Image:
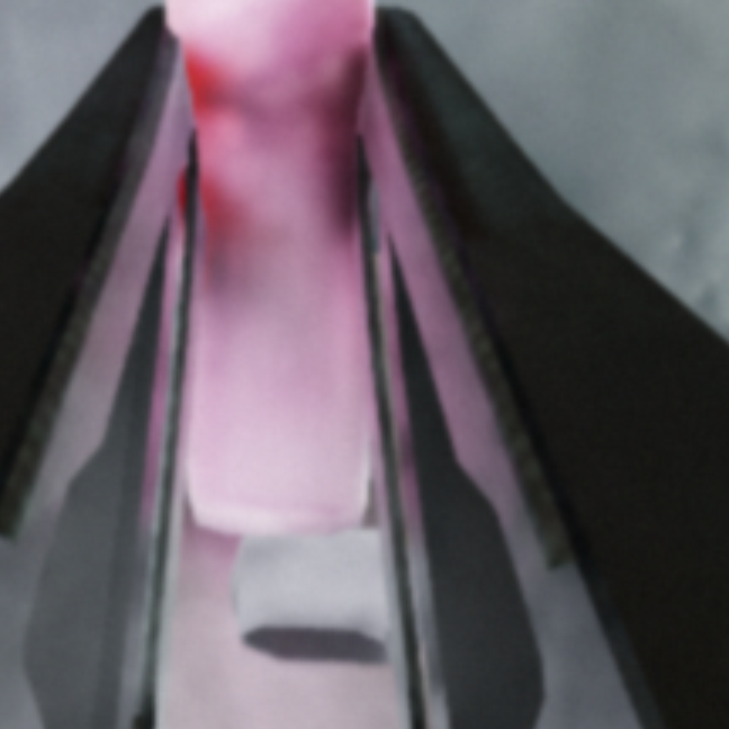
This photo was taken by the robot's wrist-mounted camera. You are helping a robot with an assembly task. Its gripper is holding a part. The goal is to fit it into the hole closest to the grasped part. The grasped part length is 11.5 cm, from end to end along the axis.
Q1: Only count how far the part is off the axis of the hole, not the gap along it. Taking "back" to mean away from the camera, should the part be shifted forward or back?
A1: forward

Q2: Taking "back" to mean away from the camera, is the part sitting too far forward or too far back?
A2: too far back

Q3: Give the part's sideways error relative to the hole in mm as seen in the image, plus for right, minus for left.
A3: -7.0 mm

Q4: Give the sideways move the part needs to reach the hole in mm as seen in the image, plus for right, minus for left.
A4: +7.0 mm

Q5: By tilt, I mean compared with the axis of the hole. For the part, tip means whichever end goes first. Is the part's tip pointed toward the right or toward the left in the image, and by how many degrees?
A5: Toward the right, 5.8°

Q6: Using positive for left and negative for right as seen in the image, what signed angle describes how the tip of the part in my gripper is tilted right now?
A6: -5.8°

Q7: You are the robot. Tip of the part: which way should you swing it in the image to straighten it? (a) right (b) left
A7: b

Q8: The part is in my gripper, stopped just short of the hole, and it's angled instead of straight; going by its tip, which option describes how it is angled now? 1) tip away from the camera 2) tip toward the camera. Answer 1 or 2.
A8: 2
